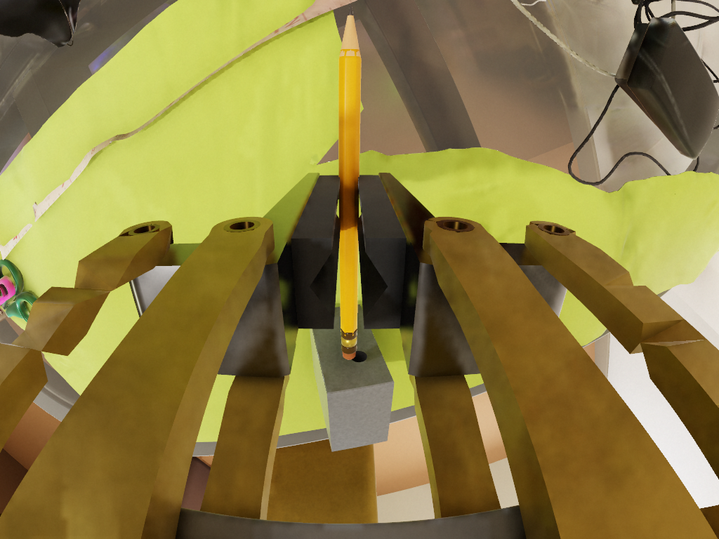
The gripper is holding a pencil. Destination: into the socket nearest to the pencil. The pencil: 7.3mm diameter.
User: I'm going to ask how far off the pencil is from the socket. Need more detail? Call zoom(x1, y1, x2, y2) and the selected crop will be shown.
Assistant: zoom(290, 300, 400, 410)
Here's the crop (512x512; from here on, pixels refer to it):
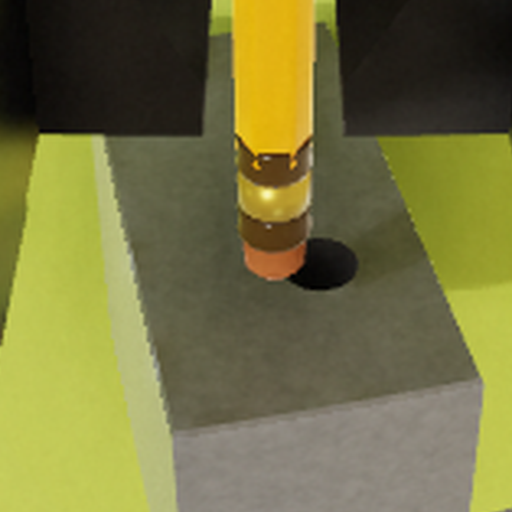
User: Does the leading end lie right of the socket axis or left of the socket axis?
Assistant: left
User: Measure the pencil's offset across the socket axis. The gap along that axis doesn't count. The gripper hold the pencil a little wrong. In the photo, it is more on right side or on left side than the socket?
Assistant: Left side
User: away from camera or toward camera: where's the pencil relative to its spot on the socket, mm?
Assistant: toward camera, 6.5 mm
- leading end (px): [274, 266]
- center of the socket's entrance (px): [319, 264]
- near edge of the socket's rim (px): [319, 291]
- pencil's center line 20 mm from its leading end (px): [273, 115]
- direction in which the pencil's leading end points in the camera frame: [-0.01, 0.87, 0.50]
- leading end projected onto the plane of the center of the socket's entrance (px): [275, 306]
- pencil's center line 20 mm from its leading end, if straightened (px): [273, 113]
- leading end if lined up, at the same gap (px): [320, 224]
